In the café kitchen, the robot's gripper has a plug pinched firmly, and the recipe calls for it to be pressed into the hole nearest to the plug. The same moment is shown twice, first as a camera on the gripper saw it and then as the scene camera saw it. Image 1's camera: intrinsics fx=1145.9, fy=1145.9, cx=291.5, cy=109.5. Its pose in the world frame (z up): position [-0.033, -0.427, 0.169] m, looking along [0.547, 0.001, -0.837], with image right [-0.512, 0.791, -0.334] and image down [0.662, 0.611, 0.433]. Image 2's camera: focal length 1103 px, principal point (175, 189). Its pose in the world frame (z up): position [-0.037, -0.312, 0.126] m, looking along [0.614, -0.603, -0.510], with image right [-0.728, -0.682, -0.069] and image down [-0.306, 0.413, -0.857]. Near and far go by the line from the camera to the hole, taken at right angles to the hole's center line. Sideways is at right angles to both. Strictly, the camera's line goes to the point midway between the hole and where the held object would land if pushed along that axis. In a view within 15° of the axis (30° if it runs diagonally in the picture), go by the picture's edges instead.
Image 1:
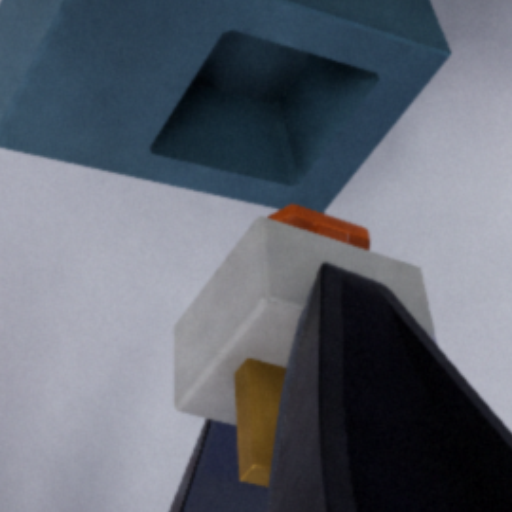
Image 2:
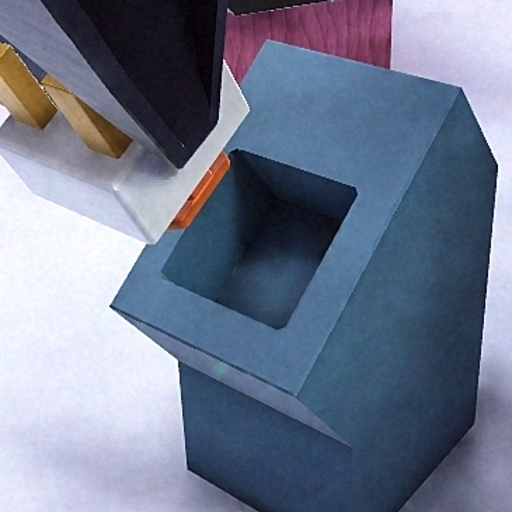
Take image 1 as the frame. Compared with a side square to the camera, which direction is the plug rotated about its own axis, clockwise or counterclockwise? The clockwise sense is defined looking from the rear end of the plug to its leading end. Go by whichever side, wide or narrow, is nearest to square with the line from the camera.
Clockwise

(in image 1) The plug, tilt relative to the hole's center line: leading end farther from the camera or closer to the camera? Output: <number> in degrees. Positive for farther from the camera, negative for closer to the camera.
5

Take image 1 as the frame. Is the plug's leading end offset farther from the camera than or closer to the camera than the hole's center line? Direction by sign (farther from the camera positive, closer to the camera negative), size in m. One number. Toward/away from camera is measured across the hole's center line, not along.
0.0067

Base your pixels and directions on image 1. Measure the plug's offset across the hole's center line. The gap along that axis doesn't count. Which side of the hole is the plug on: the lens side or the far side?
the far side

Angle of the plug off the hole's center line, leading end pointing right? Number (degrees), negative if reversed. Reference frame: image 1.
5

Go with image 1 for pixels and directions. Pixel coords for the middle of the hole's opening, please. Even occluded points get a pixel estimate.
(263, 114)

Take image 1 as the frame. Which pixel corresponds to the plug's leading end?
(292, 260)

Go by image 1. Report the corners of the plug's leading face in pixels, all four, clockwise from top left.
(280, 195), (379, 229), (303, 317), (208, 289)

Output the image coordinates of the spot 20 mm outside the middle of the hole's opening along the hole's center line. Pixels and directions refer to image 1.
(287, 215)

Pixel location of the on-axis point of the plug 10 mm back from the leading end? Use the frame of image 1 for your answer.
(298, 316)

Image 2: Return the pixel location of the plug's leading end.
(157, 177)

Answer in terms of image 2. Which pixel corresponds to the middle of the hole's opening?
(256, 234)

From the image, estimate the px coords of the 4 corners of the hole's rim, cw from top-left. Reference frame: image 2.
(232, 146), (360, 189), (282, 332), (157, 276)

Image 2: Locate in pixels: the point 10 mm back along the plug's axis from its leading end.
(131, 139)

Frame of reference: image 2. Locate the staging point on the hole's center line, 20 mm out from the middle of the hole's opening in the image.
(205, 177)

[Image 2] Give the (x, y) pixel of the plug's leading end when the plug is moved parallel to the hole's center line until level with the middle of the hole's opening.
(219, 241)

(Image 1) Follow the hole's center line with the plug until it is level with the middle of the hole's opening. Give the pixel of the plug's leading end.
(266, 143)
